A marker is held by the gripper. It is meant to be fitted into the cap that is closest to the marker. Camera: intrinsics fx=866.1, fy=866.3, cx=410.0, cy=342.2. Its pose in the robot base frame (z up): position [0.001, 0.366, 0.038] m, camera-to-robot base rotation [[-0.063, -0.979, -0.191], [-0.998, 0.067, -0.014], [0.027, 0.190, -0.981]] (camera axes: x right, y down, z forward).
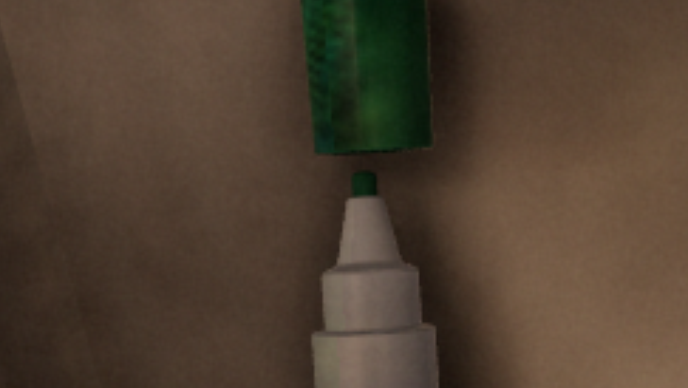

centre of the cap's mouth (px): [374, 152]
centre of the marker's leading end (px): [363, 171]
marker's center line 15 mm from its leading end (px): [370, 280]
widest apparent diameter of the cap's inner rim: 99 px
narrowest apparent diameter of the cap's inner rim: 3 px
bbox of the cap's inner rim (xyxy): [325, 148, 424, 155]
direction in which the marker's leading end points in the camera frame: [-0.06, -1.00, -0.08]
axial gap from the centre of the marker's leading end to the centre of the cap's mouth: 0.003 m
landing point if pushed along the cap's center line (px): [362, 152]
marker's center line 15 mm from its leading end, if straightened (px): [371, 279]
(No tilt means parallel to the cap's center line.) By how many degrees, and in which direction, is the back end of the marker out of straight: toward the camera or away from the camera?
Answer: 7°, toward the camera
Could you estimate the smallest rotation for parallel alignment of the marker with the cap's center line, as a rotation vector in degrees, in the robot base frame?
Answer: [0, -7, 0]
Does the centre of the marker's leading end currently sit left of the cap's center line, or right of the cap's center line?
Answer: left
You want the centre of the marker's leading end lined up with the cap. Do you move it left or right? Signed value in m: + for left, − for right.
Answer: -0.002
